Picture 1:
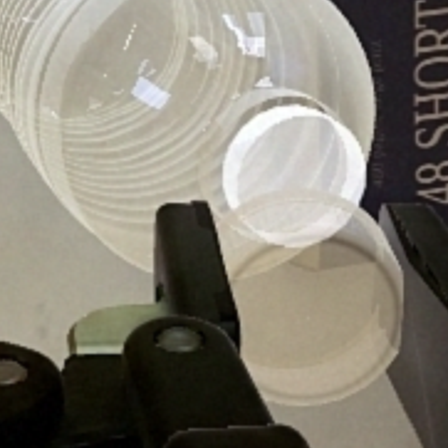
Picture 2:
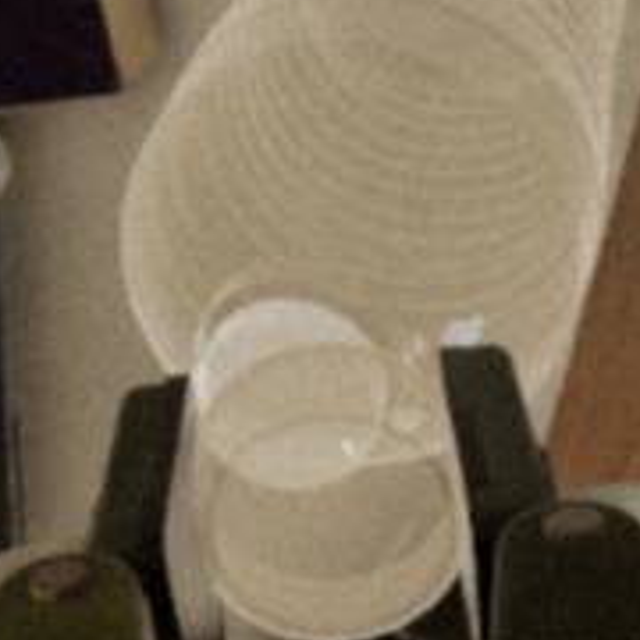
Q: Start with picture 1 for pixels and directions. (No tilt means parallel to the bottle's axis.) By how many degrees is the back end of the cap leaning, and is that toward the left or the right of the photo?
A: 12°, toward the left.
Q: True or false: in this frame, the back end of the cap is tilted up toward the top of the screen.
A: False
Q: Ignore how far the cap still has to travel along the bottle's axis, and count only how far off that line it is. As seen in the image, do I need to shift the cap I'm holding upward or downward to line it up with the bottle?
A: upward
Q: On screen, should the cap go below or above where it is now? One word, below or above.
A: above
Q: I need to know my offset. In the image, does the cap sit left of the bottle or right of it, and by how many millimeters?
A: Left of it, 10.8 mm
